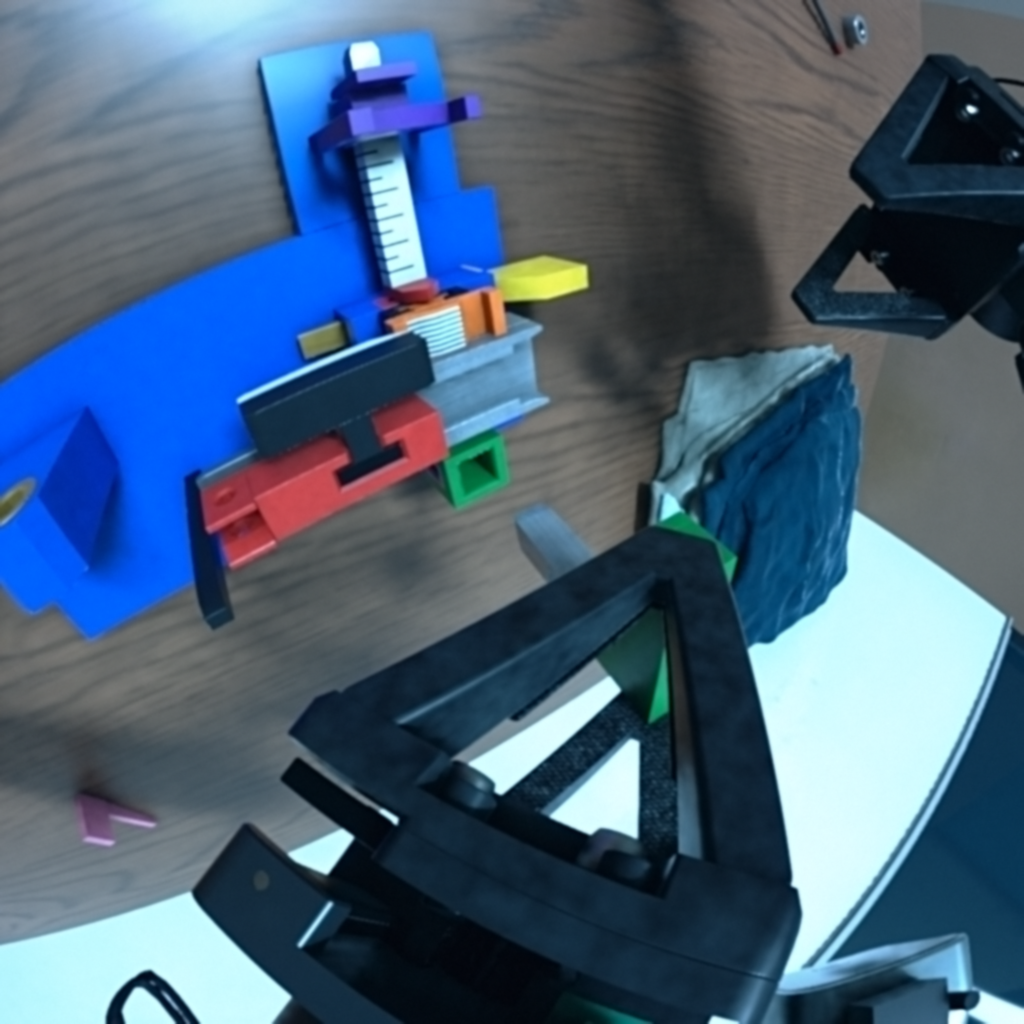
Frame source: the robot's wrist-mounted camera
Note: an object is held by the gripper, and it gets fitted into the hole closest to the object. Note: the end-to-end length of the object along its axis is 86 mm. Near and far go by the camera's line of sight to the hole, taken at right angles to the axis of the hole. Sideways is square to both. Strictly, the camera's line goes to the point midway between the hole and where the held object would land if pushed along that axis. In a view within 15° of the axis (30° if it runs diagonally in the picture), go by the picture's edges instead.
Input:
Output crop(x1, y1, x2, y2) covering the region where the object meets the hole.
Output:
crop(440, 430, 630, 620)
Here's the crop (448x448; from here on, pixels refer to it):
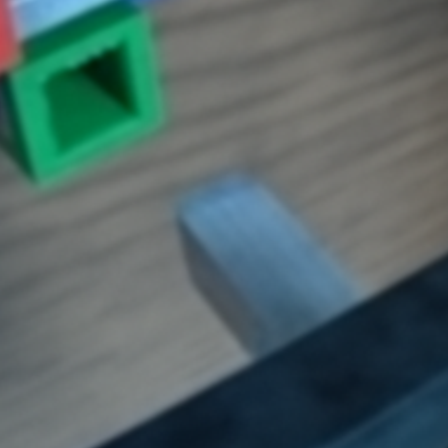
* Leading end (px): (207, 213)
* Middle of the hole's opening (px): (91, 101)
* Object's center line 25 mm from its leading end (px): (290, 309)
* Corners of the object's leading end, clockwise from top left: (170, 200), (235, 171), (241, 225), (179, 254)
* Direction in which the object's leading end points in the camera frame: [-0.46, -0.55, 0.70]
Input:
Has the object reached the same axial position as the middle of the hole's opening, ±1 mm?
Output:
No
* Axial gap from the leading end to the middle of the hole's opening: 27 mm
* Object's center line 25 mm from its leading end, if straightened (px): (305, 301)
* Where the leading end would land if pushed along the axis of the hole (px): (116, 131)
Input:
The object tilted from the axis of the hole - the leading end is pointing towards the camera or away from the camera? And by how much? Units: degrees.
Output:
Away, 3°
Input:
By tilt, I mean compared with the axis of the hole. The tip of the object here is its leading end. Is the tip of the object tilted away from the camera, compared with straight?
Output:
Yes
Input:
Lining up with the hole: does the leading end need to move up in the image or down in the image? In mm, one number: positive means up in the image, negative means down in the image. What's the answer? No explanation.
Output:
1
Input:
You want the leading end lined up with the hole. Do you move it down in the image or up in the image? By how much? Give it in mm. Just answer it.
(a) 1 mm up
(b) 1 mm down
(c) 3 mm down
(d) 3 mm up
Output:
a
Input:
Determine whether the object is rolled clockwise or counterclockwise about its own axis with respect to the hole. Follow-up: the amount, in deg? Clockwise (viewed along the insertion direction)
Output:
0°
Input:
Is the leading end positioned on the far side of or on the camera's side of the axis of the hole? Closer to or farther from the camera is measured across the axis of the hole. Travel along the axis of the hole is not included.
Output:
Far side
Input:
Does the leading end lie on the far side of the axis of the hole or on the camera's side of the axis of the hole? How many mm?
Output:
Far side, 9 mm
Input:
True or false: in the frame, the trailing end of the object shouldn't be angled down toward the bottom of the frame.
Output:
True
